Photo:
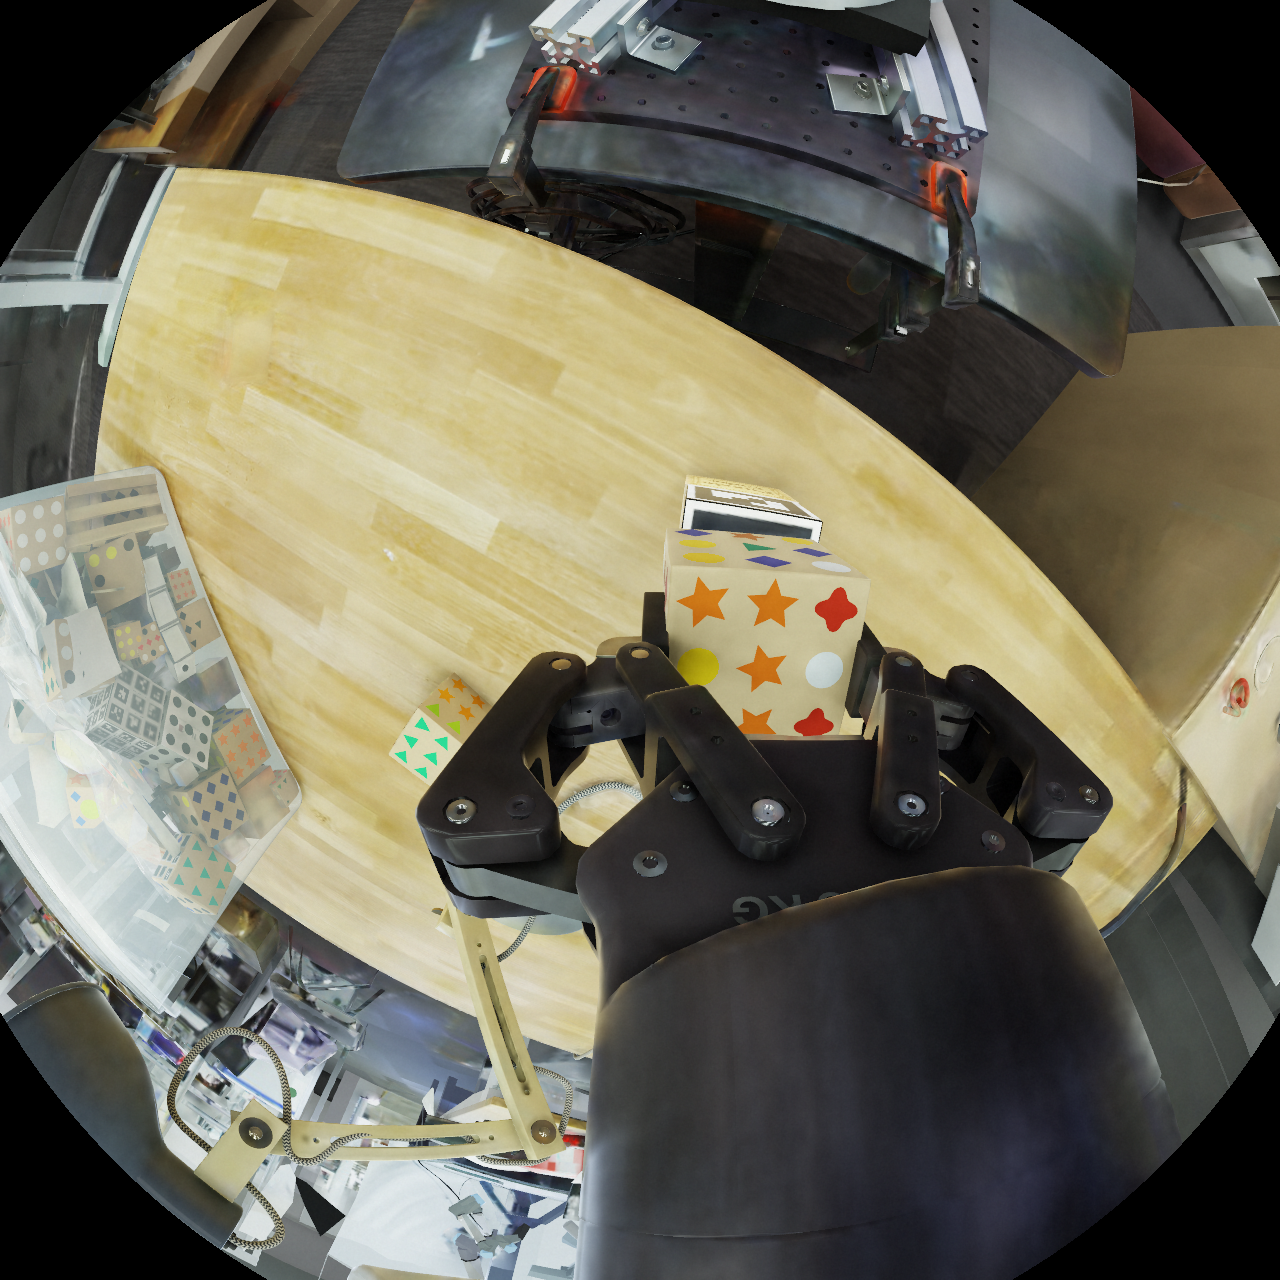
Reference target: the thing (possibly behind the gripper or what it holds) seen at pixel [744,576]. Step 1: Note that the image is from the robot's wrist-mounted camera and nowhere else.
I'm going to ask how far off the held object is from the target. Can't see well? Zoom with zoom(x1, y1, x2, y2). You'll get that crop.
zoom(570, 400, 860, 690)
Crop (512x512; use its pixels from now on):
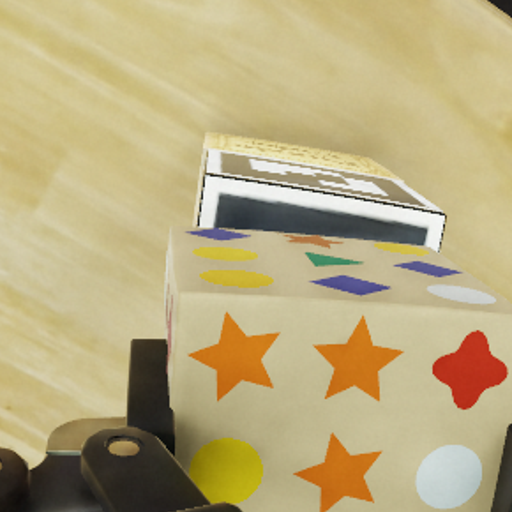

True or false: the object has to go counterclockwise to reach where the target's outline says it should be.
False.

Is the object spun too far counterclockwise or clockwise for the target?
Counterclockwise

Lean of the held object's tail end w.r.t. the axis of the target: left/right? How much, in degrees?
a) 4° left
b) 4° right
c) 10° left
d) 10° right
b

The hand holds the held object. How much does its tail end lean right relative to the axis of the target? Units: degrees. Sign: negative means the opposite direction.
4

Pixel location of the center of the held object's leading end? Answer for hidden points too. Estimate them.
(291, 362)

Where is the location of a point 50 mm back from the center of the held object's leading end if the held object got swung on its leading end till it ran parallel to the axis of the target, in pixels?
(313, 461)

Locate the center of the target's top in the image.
(307, 311)

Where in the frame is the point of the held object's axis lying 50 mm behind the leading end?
(333, 456)

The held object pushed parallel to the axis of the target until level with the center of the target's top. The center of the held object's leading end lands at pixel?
(288, 346)

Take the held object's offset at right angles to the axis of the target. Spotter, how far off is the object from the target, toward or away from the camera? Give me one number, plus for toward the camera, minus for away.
-6.9 mm

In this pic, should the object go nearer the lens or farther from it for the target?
Nearer

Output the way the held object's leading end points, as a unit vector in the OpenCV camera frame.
[0.03, -0.38, 0.93]

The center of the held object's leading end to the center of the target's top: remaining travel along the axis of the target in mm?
11.2 mm
